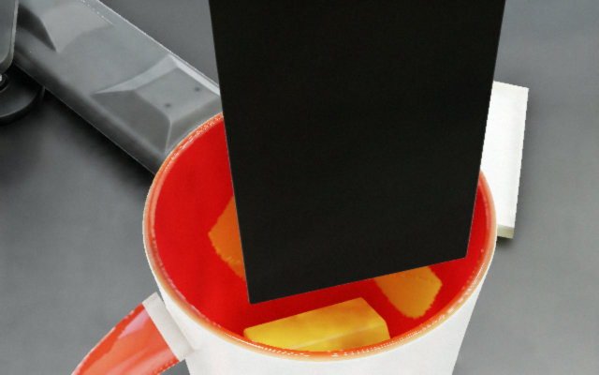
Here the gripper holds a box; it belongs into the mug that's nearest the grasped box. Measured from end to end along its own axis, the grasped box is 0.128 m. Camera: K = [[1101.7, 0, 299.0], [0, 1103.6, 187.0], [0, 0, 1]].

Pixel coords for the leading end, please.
x=344, y=236

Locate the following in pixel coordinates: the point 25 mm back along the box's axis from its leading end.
x=346, y=170

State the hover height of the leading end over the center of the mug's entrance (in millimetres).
2

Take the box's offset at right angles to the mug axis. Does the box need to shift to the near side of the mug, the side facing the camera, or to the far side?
far

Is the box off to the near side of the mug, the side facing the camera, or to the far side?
near

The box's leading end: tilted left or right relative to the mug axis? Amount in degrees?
1° left

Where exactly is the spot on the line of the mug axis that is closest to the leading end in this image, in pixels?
x=319, y=204

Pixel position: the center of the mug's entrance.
x=319, y=209

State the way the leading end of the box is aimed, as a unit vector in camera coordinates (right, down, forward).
[0.01, 0.63, 0.77]

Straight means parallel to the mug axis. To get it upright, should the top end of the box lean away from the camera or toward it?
away

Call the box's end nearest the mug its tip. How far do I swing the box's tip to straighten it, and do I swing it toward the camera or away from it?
2°, toward the camera

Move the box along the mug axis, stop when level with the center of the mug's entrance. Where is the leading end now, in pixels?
x=343, y=240

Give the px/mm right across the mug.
3.9

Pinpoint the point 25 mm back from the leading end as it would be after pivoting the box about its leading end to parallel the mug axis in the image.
x=345, y=167

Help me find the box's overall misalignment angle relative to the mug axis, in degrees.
2
